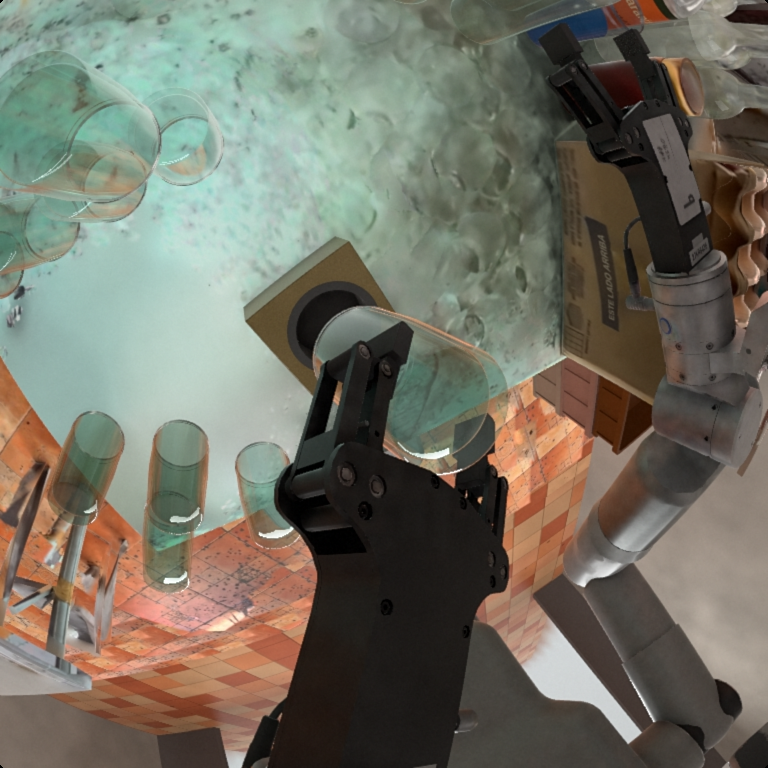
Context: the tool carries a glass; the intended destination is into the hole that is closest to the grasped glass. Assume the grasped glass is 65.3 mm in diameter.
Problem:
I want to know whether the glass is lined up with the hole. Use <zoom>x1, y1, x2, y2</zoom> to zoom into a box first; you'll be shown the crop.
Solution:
<zoom>140, 220, 510, 590</zoom>
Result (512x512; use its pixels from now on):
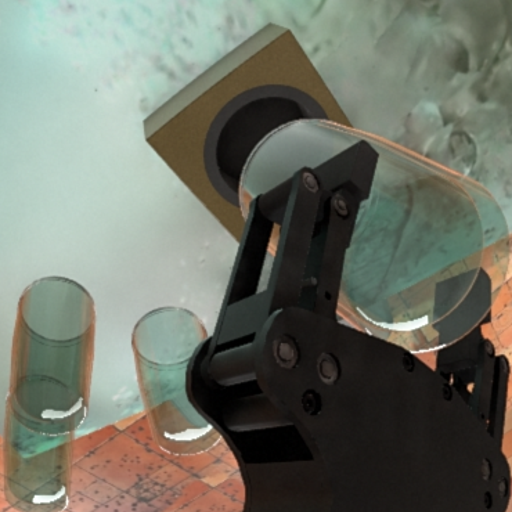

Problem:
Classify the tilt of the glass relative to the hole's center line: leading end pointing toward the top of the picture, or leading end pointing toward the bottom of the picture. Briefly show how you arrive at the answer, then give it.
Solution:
Leading end at x=308, y=189
50 mm back along its center line: x=351, y=216
If it were straight, that would be at x=351, y=240
The difference has a component of 23.1 px toward the top of the picture
At about 2.36 px/mm, that's 23.1 / 2.36 = 9.8 mm
Its rear end leans asin(9.8 / 50) = 11° that way, so its leading end points toward the bottom of the picture
Answer: down

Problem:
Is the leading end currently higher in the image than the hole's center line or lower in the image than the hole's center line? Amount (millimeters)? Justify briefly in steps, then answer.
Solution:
Leading end at x=308, y=189, hole at x=270, y=150
Gap along the axis ≈ 100.4 mm
Pushed straight in, it lands at x=256, y=129
Its miss has a component of 23.5 px toward the top of the picture
Scale that way ≈ 1.49 px/mm
Offset = 23.5 / 1.49 = 15.8 mm
Answer: 15.8 mm higher

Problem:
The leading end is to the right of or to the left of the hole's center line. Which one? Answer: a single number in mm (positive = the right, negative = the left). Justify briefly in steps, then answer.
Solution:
Leading end at x=308, y=189, hole at x=270, y=150
Gap along the axis ≈ 100.4 mm
Pushed straight in, it lands at x=256, y=129
Its miss has a component of 13.0 px to the left
Scale that way ≈ 1.54 px/mm
Offset = 13.0 / 1.54 = 8.4 mm
Answer: -8.4

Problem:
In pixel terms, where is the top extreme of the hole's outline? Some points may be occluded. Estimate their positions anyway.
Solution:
x=267, y=97

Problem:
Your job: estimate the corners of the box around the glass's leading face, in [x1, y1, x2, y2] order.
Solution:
[239, 119, 372, 256]

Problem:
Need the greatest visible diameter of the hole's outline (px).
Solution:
110

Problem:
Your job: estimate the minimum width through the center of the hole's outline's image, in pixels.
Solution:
100

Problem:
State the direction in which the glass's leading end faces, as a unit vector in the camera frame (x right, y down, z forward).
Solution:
[-0.37, -0.26, 0.89]

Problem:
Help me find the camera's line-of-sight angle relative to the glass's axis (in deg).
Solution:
22

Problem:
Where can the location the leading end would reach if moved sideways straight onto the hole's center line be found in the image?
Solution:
x=326, y=217
